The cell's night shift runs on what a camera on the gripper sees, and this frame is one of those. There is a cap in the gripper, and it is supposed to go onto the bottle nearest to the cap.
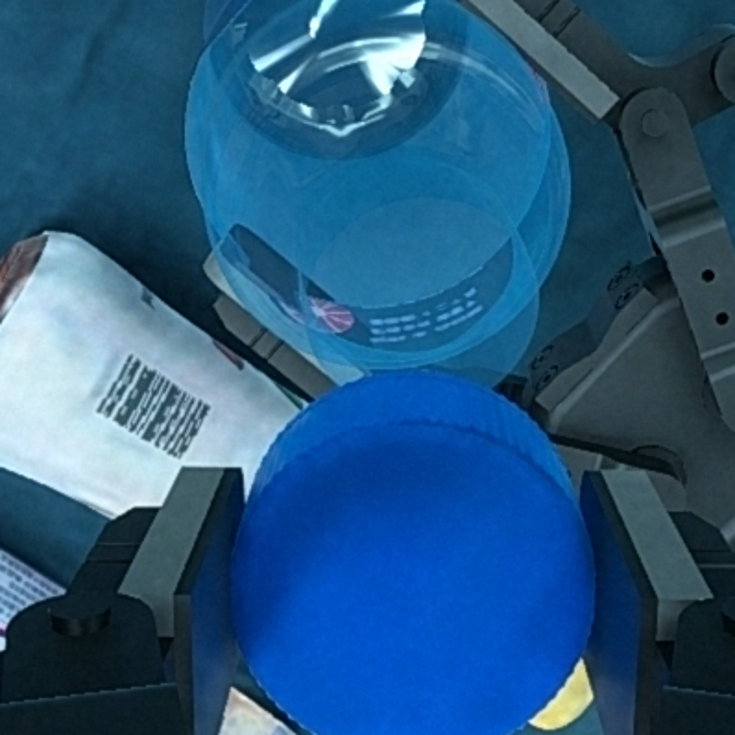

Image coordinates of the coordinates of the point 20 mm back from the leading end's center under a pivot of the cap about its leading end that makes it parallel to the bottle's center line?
x=433, y=633
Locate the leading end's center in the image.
x=411, y=529
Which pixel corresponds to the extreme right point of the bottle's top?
x=538, y=280
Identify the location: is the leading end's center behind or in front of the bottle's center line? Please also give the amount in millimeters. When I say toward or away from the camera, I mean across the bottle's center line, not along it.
behind, 12.2 mm
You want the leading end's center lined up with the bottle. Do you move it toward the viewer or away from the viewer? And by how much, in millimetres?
toward, 12.2 mm
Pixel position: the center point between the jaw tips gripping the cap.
x=411, y=565
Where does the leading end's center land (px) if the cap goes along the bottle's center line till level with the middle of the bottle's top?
x=384, y=397
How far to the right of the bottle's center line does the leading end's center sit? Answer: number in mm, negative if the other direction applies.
-8.4
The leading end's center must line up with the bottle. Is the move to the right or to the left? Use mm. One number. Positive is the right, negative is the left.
8.4
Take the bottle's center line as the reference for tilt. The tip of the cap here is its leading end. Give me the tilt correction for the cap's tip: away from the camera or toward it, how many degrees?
Toward the camera, 14°
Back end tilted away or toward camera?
toward
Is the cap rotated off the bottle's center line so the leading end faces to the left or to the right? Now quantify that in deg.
right, 4 deg
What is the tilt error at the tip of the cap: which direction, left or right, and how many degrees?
Right, 4°
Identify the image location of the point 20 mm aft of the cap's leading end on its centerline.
x=412, y=599
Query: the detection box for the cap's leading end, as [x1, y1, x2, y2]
[247, 370, 576, 679]
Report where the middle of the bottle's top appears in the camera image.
x=422, y=310
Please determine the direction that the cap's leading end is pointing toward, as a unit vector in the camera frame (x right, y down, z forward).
[0.00, -0.22, 0.98]
